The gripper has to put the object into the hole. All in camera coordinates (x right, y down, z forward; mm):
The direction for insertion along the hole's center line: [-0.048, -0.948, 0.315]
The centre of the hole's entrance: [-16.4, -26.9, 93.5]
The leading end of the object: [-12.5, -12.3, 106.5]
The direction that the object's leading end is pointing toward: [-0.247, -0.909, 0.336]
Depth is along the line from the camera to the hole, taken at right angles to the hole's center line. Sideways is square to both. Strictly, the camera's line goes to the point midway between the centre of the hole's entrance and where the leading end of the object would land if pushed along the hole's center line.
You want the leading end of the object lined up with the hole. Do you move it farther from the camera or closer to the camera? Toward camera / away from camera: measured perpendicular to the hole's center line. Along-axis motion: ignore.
closer
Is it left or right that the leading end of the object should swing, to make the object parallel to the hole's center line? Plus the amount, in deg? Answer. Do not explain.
11.2 deg right
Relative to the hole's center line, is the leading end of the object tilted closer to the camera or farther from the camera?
farther
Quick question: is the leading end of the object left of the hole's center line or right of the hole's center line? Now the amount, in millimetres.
6 mm right
